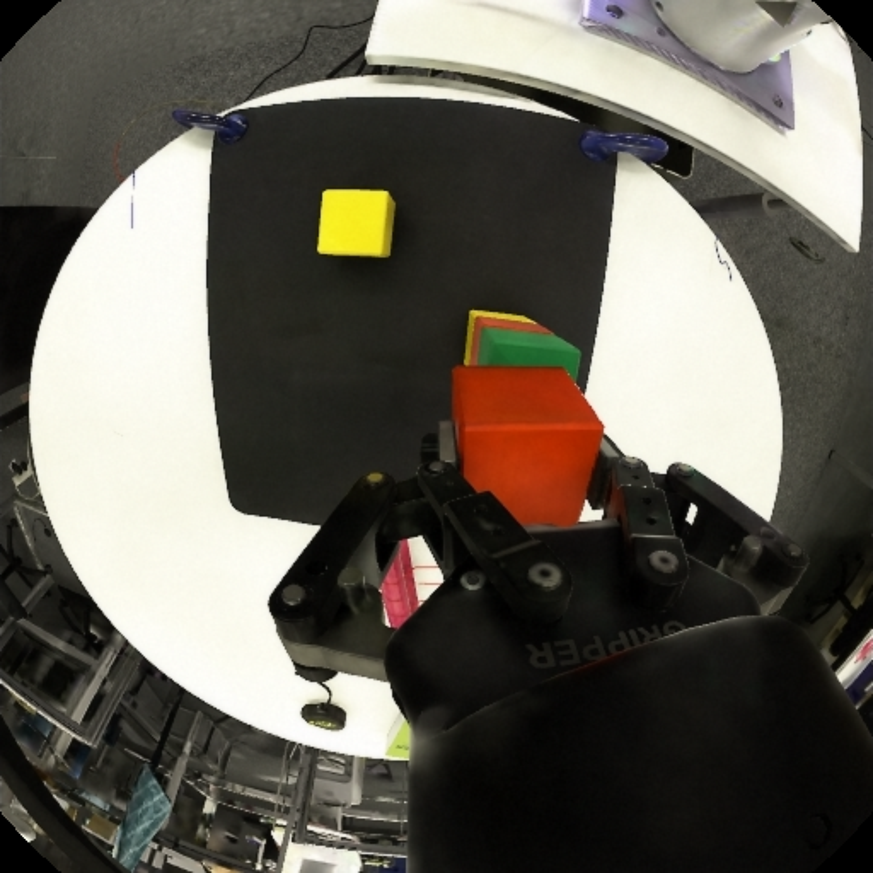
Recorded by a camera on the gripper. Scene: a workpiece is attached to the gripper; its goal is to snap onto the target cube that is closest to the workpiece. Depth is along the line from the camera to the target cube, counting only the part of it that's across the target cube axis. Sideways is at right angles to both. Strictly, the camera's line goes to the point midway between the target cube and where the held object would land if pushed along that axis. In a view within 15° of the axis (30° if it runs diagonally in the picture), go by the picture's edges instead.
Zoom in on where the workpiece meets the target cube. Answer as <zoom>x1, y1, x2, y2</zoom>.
<zoom>380, 290, 630, 540</zoom>
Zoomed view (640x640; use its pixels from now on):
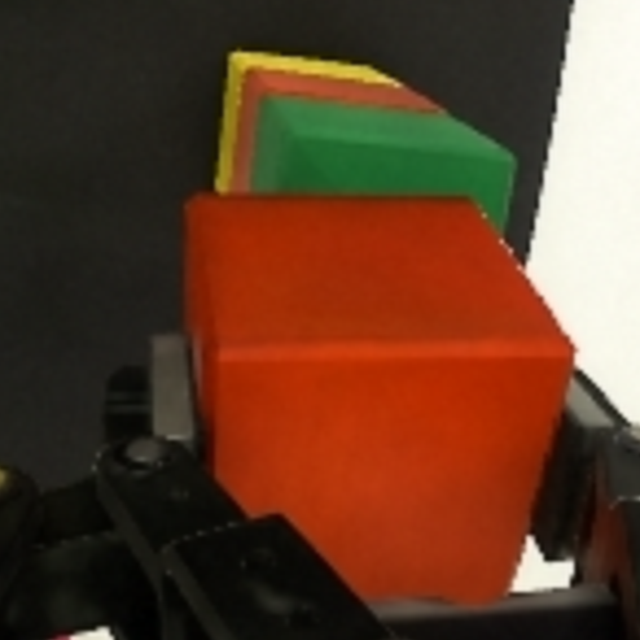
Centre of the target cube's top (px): (389, 257)
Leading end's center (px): (324, 319)
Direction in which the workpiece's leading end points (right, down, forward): [0.00, -0.55, 0.84]
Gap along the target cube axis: 2.85 cm
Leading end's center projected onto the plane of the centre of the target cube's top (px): (301, 269)

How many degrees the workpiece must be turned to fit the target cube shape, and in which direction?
5° clockwise

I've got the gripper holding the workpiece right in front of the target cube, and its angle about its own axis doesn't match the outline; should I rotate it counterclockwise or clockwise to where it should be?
Rotate it 5° clockwise.

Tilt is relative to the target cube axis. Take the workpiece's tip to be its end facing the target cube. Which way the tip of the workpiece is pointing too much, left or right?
It points too much to the right.

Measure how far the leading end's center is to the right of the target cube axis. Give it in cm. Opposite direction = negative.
-1.68

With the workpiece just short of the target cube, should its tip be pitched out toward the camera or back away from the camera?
Back away from the camera

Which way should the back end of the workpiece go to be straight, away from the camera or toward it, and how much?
Toward the camera, 8 degrees.
